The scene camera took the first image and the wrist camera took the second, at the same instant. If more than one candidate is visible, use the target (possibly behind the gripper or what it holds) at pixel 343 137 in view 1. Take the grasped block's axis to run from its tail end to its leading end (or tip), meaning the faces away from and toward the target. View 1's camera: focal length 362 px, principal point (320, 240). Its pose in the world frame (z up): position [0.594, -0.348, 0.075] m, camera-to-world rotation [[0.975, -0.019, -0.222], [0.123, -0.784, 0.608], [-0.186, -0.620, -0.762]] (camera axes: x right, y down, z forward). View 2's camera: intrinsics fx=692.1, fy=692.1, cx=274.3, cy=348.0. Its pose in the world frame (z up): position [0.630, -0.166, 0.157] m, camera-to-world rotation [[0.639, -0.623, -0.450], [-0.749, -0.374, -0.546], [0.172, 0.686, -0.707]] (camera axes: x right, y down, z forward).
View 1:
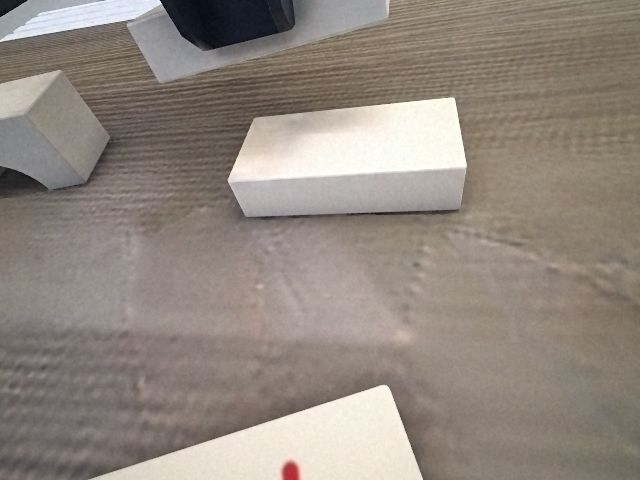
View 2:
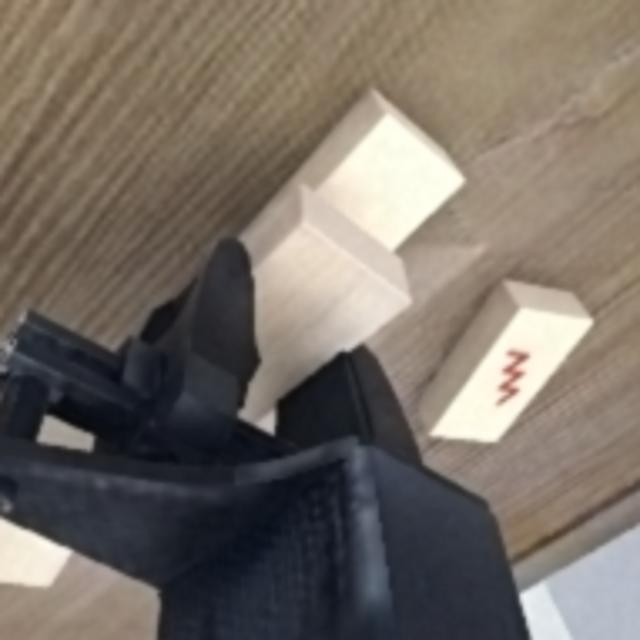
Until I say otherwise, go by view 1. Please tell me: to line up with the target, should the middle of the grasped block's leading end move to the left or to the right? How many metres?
0.0118 m right
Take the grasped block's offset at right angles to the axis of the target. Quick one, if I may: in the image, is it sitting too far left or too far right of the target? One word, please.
left
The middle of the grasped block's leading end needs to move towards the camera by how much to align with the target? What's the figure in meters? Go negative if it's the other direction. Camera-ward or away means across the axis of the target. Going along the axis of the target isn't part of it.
0.0210
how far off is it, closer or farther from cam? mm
farther, 21.0 mm
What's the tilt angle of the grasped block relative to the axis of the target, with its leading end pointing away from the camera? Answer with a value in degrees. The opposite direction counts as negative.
-8
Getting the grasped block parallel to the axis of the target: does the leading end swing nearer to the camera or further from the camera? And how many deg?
8 degrees further
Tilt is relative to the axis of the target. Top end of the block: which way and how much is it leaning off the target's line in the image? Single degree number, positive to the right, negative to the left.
-4°
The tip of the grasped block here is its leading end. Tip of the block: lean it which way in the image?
Left
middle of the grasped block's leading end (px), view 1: (276, 37)
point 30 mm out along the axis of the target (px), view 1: (323, 18)
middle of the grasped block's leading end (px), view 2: (262, 305)
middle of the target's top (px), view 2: (342, 238)
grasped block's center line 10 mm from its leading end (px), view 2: (262, 335)
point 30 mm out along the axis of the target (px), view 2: (374, 314)
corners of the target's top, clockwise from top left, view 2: (388, 111), (468, 180), (306, 336), (222, 291)
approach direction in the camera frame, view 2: [-0.17, -0.69, 0.71]
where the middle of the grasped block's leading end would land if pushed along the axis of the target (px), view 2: (249, 251)
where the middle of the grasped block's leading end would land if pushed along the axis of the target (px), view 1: (295, 107)
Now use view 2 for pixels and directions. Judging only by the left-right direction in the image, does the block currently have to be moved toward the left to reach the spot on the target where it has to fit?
No
